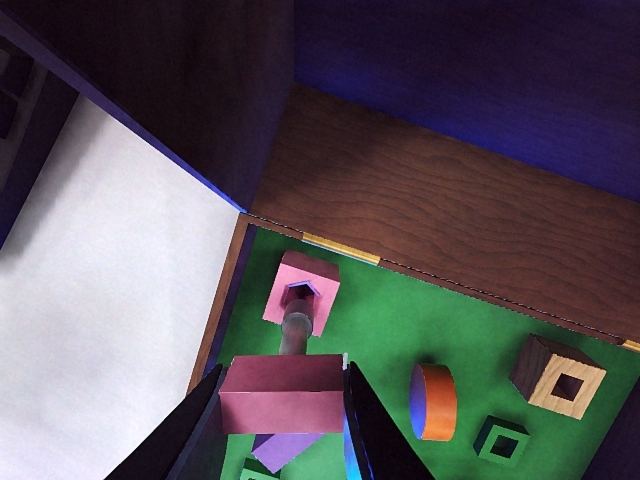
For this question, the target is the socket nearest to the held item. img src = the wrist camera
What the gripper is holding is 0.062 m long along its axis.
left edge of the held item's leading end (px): (285, 310)
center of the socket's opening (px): (300, 301)
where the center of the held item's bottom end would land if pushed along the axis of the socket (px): (301, 301)
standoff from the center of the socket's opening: 1.19 cm
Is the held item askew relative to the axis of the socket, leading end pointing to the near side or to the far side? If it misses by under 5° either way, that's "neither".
neither
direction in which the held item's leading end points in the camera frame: [0.02, -0.21, 0.98]
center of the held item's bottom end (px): (299, 312)
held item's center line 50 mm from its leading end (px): (287, 385)
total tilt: 1°
